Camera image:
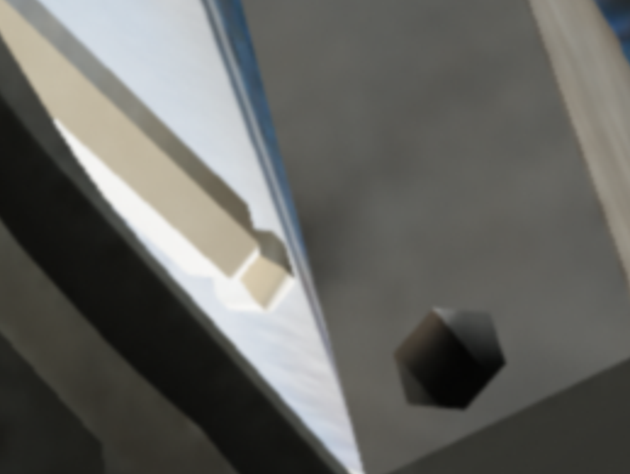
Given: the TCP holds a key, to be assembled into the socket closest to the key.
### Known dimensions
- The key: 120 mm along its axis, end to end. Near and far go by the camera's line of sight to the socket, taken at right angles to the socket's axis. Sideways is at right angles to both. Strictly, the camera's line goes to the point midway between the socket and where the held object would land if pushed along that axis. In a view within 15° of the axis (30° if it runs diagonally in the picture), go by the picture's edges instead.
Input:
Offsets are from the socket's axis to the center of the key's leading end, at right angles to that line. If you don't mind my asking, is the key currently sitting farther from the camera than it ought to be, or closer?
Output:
farther
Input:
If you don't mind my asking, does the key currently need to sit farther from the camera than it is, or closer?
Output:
closer
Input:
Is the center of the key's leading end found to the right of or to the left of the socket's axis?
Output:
left
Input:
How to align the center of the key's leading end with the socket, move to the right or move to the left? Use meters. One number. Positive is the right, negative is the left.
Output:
0.0055
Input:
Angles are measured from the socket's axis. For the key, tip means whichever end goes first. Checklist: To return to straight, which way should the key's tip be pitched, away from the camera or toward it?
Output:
The tip should be pitched 3.7° toward the camera.
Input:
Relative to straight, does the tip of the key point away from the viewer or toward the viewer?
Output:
away
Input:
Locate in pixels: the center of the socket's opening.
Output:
(448, 358)
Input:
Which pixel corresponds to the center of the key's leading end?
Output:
(267, 284)
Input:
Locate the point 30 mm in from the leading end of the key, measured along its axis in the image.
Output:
(51, 84)
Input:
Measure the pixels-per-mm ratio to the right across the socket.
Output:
16.5
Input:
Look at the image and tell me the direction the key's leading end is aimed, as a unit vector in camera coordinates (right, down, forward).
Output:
[0.44, 0.54, 0.72]
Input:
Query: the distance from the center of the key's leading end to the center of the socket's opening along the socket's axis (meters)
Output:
0.0013 m
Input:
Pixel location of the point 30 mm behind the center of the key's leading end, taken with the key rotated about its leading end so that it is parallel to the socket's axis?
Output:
(52, 47)
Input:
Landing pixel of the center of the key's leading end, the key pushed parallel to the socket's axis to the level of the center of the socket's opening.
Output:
(275, 293)
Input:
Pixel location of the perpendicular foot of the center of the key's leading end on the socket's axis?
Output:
(441, 349)
